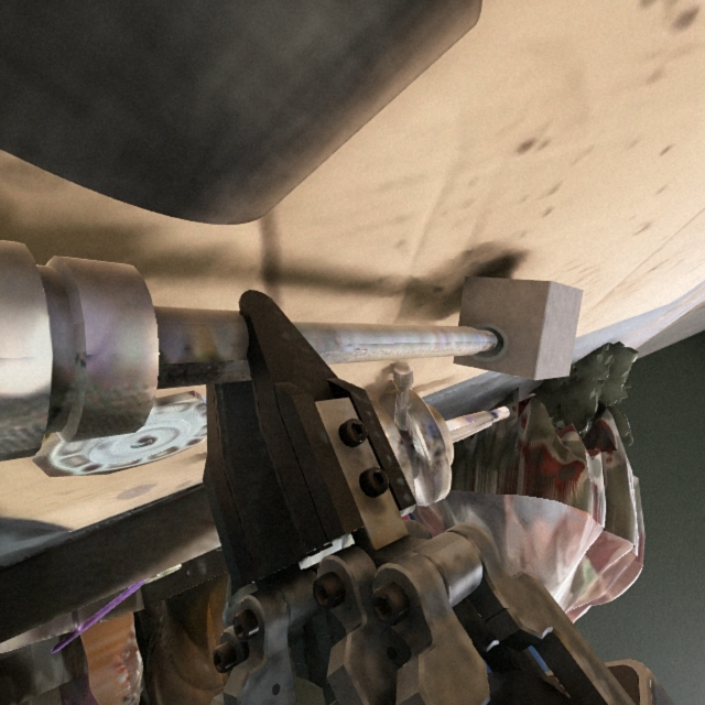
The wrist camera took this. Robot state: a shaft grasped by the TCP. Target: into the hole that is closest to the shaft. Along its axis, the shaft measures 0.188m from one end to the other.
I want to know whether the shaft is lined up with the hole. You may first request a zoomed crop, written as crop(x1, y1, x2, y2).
crop(400, 260, 550, 410)
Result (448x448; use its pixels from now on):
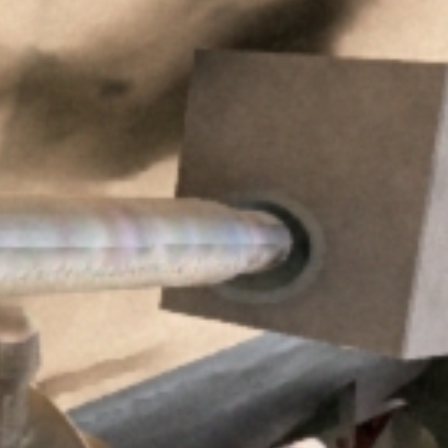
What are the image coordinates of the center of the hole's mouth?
(252, 246)
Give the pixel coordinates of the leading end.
(252, 240)
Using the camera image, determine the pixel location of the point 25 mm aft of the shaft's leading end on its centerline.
(165, 243)
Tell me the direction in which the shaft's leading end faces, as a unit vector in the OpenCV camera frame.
[0.68, -0.03, 0.74]
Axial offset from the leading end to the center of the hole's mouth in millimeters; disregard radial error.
3.6 mm
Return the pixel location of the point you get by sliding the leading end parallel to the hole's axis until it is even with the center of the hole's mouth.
(263, 241)
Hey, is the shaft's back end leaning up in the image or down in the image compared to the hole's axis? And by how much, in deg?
1° down
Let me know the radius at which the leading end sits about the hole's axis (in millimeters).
1.9
